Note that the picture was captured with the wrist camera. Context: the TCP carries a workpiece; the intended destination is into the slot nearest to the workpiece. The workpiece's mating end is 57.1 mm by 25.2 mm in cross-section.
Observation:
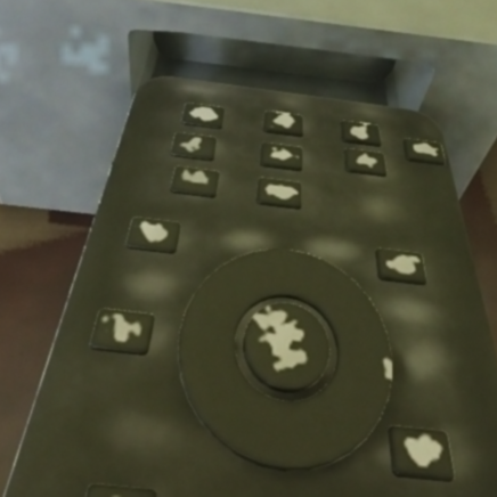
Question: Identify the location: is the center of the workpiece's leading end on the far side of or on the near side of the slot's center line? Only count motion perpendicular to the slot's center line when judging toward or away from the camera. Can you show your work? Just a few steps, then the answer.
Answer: Leading end at (282, 131), slot at (275, 97)
Gap along the axis ≈ 7.4 mm
Pushed straight in, it lands at (283, 105)
Its miss has a component of 8.1 px to the far side
Scale that way ≈ 3.39 px/mm
Offset = 8.1 / 3.39 = 2.4 mm
=> Far side

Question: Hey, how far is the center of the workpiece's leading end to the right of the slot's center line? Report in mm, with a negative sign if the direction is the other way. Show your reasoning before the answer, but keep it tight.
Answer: Leading end at (282, 131), slot at (275, 97)
Gap along the axis ≈ 7.4 mm
Pushed straight in, it lands at (283, 105)
Its miss has a component of 9.0 px right
Scale that way ≈ 4.77 px/mm
Offset = 9.0 / 4.77 = 1.9 mm
=> 1.9

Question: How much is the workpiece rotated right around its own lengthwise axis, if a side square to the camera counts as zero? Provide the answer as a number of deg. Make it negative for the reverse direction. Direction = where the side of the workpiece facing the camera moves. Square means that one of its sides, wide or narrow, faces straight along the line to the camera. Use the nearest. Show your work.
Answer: Across its leading end, its midline runs from (151, 114) to (410, 148)
Square to the camera, that would run from (152, 126) to (414, 137)
So it's rolled about 7° right
=> 7

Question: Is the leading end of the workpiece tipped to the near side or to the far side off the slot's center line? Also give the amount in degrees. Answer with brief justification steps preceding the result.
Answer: Leading end at (282, 131)
50 mm back along its center line: (272, 397)
If it were straight, that would be at (272, 400)
The difference has a component of 2.7 px to the near side
At about 2.58 px/mm, that's 2.7 / 2.58 = 1.0 mm
Its back end leans asin(1.0 / 50) = 1° that way, so its leading end points to the far side
=> Far side, 1°

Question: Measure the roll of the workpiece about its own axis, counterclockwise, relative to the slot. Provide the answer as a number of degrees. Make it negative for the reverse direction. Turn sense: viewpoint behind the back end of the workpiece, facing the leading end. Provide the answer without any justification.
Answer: -1

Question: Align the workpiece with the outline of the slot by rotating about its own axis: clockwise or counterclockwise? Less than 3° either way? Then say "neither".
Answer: neither

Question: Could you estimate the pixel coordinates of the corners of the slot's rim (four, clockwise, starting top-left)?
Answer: (127, 25), (438, 64), (398, 156), (132, 125)

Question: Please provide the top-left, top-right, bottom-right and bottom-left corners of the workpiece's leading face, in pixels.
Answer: (151, 70), (429, 108), (394, 183), (151, 152)

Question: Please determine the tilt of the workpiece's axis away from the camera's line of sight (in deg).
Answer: 47°

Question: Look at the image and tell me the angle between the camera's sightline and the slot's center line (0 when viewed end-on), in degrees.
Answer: 44°

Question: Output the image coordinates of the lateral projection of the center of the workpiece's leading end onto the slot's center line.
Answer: (273, 123)
